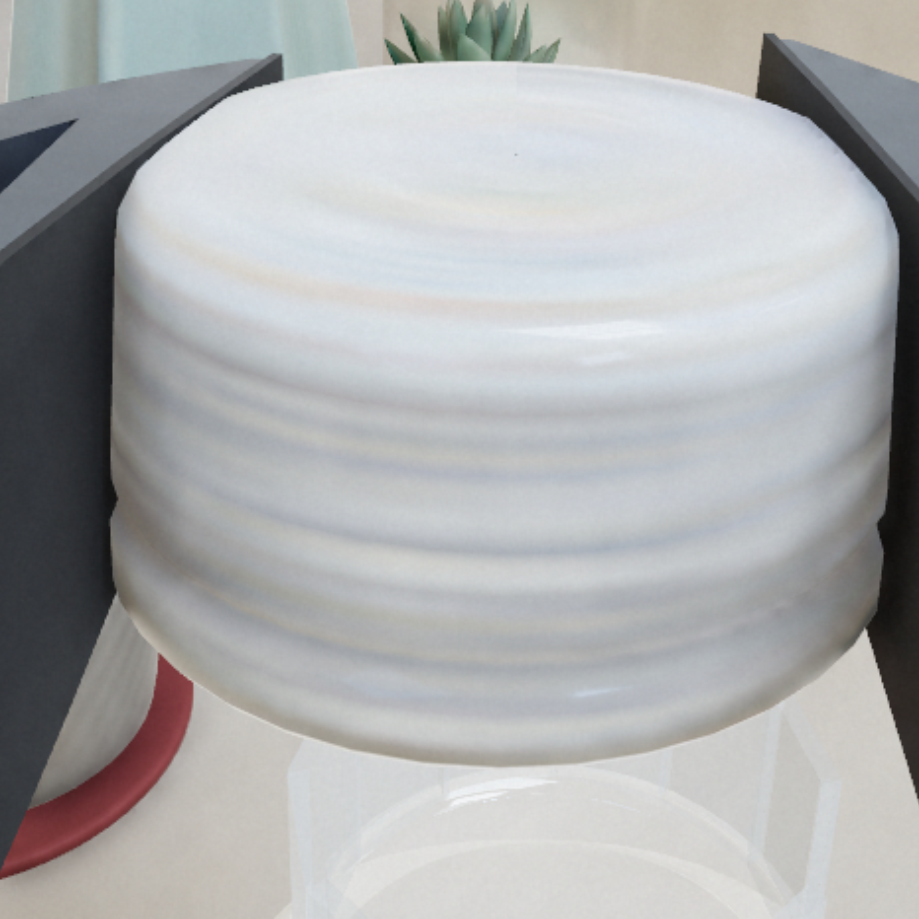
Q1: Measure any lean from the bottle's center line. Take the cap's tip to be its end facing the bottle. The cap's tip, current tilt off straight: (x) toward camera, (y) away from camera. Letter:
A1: x
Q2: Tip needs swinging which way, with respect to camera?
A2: Away from the camera.
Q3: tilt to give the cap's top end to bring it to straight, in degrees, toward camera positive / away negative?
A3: +6°
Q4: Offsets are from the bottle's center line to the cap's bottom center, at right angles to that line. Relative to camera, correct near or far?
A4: Far
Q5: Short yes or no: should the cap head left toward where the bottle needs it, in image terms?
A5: No
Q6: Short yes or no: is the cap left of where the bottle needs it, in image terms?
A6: Yes
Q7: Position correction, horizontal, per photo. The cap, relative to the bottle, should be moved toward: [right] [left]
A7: Right
